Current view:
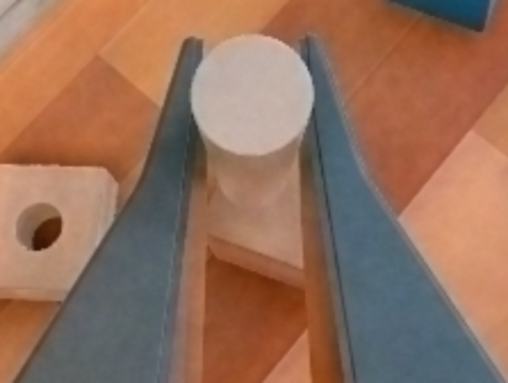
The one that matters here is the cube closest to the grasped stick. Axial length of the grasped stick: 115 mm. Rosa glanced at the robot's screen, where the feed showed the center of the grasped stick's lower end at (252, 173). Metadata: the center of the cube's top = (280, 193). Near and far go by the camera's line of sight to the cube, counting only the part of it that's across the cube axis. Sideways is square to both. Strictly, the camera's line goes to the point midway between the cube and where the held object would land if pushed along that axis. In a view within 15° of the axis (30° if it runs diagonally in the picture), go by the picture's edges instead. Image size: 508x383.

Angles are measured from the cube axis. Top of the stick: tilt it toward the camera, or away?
Away
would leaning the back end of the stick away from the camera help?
yes
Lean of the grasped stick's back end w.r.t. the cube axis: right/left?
right
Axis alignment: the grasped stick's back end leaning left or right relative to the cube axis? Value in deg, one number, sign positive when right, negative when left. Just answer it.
2
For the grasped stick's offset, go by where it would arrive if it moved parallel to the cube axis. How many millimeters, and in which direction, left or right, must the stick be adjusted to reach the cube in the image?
4.2 mm, right
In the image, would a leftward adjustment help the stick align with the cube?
No
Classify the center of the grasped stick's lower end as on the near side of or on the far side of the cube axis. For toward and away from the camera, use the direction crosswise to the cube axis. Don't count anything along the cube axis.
far side
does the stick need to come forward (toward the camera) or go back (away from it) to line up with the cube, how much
forward, 4.3 mm
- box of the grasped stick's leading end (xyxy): [217, 138, 287, 209]
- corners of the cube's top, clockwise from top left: (243, 115), (362, 156), (319, 276), (196, 231)
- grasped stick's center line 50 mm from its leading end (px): (249, 145)
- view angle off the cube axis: 15 deg
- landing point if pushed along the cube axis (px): (256, 182)
